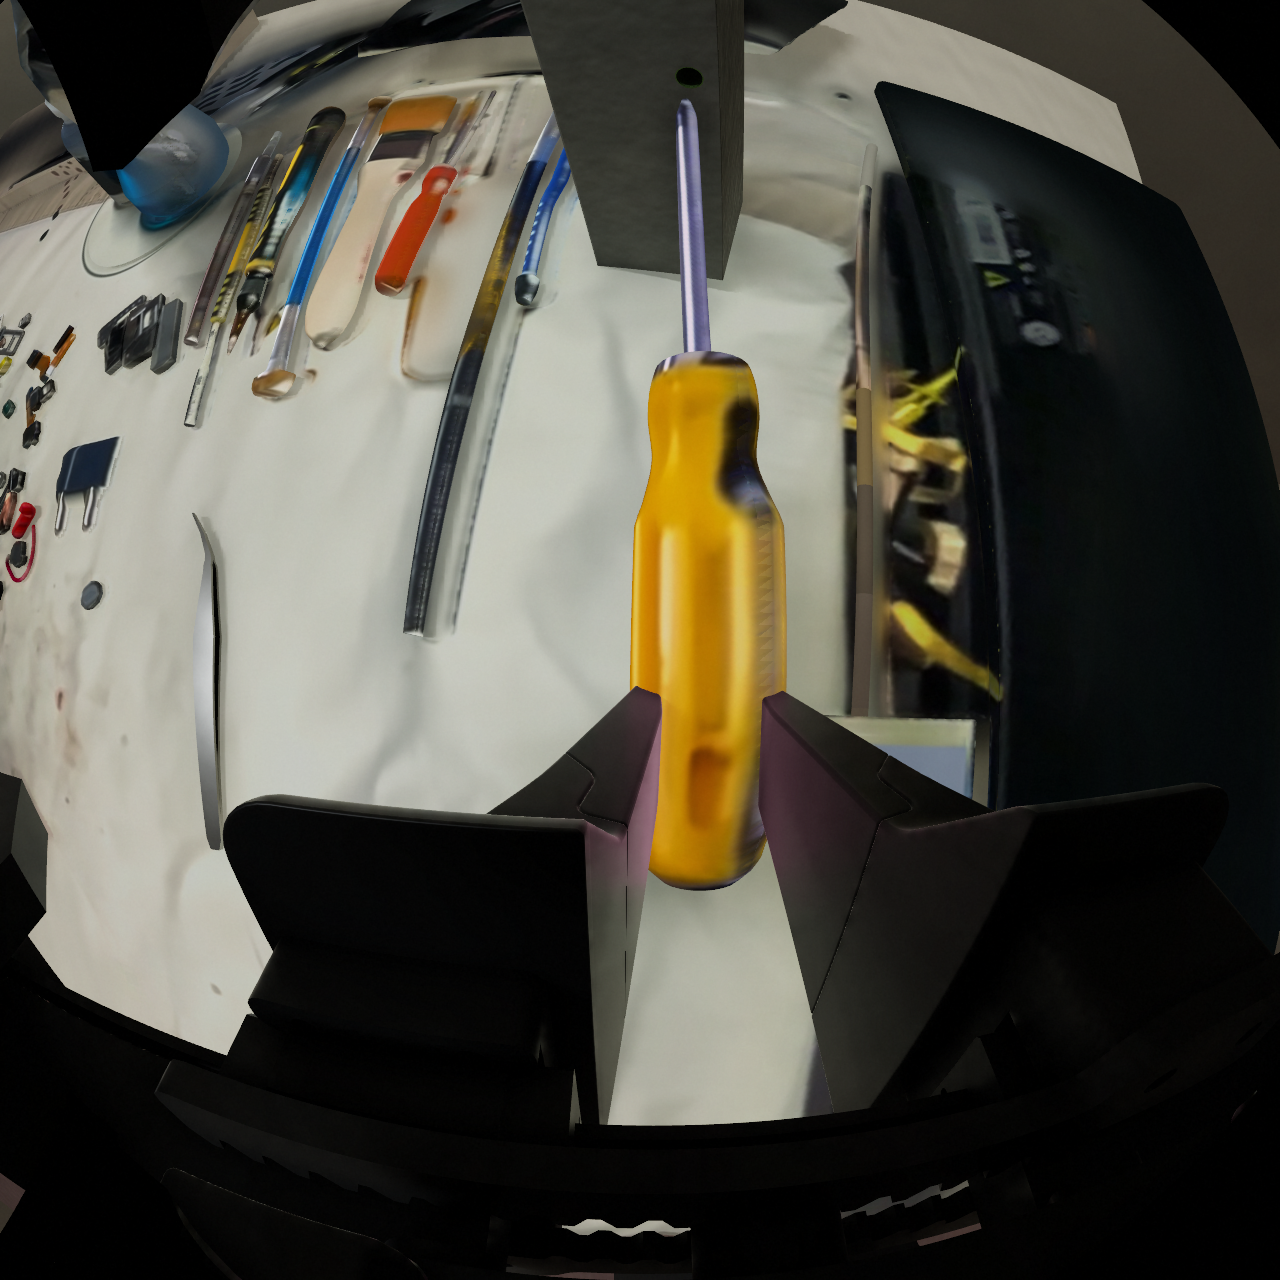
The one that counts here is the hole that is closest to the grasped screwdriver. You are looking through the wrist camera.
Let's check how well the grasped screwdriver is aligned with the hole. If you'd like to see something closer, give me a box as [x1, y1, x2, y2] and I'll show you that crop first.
[600, 40, 750, 190]
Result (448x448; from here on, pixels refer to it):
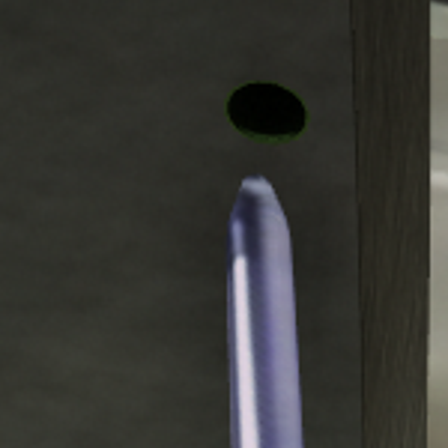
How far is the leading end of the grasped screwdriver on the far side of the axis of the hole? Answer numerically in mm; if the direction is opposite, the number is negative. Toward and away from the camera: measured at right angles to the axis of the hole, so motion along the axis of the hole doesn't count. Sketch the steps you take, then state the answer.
Leading end at (255, 183), hole at (266, 112)
Gap along the axis ≈ 5.3 mm
Pushed straight in, it lands at (267, 153)
Its miss has a component of 38.1 px farther from the camera
Scale that way ≈ 8.69 px/mm
Offset = 38.1 / 8.69 = 4.4 mm
Final answer: 4.4
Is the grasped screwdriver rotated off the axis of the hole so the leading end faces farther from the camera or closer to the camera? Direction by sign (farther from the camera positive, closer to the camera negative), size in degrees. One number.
-2
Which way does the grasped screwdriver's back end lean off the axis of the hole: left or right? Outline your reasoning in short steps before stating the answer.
Leading end at (255, 183)
20 mm back along its center line: (263, 332)
If it were straight, that would be at (204, 310)
The difference has a component of 63.1 px right
At about 12.81 px/mm, that's 63.1 / 12.81 = 4.9 mm
Its back end leans asin(4.9 / 20) = 14° that way, so its leading end points left
Final answer: right
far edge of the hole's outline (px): (255, 139)
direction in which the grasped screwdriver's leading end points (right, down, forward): [0.00, -1.00, 0.00]
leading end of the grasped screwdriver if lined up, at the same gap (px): (254, 142)
